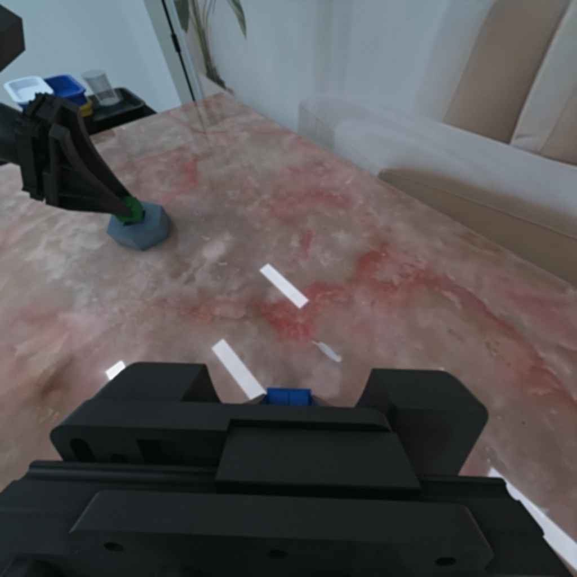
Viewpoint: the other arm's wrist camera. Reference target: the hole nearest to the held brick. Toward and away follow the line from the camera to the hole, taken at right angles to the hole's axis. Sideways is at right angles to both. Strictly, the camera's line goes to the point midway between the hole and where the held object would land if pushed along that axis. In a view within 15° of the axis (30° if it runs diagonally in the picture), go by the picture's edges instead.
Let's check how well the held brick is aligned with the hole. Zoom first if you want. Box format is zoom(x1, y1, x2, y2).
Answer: zoom(90, 190, 190, 290)
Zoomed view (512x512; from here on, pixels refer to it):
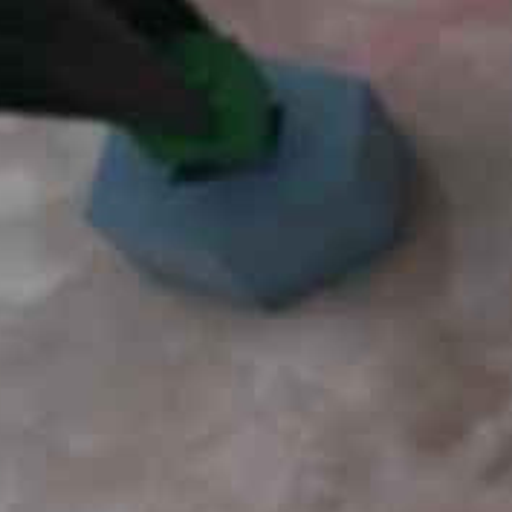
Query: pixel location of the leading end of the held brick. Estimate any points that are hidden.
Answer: (215, 125)
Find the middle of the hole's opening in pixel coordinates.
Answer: (229, 143)
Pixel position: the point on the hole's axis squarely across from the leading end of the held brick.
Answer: (209, 120)
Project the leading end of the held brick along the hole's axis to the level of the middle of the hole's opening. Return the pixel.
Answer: (235, 148)
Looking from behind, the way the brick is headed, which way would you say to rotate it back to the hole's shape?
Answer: Clockwise.
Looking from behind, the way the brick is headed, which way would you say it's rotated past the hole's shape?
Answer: Counterclockwise.
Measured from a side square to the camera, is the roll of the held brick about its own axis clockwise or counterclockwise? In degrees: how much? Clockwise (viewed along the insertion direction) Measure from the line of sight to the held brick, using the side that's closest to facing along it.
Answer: 26.0° clockwise
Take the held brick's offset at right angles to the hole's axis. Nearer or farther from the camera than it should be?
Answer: nearer
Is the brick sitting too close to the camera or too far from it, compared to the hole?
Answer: Too close
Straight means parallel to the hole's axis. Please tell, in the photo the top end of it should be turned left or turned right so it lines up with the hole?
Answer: left
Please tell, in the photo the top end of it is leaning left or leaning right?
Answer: right
